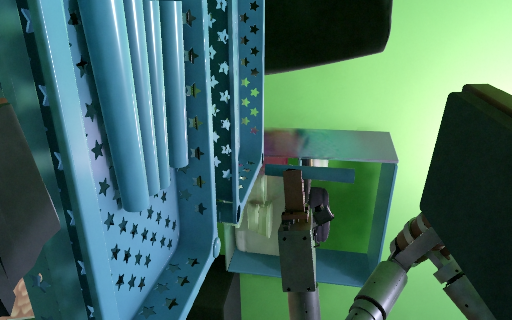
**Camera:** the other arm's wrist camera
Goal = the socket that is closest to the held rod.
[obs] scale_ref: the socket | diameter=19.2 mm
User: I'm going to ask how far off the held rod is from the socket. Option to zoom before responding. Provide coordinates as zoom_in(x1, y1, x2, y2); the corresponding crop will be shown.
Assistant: zoom_in(200, 120, 300, 220)
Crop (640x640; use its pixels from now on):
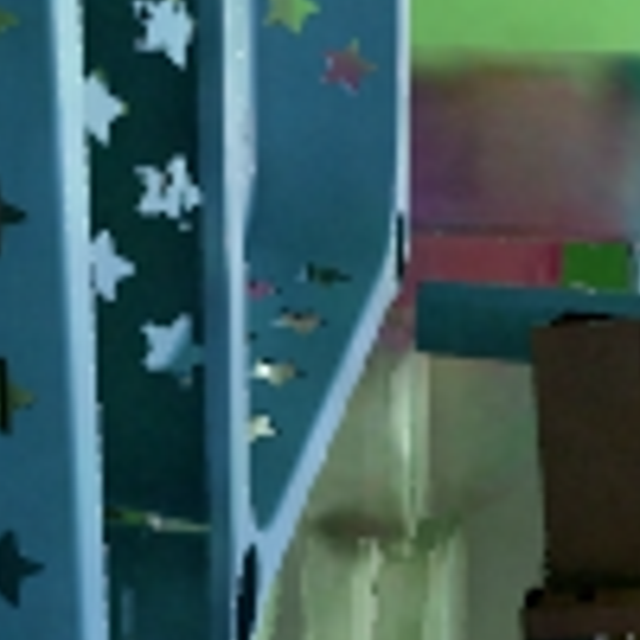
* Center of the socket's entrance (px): (400, 245)
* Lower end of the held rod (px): (415, 316)
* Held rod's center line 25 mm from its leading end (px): (520, 324)
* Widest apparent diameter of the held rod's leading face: 74 px
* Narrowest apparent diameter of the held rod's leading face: 9 px
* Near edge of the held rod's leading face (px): (411, 316)
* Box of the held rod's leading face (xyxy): [410, 279, 420, 353]
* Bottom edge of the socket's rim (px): (397, 287)
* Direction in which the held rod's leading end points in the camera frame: [-0.99, -0.07, 0.15]
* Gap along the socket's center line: 5 mm
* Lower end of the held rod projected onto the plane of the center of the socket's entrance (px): (395, 315)
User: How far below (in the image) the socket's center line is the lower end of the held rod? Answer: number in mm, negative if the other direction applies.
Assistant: 16
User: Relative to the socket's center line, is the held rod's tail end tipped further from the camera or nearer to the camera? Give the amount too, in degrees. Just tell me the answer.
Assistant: Further, 1°
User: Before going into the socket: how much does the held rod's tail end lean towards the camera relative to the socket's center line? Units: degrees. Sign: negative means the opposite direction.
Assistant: -1
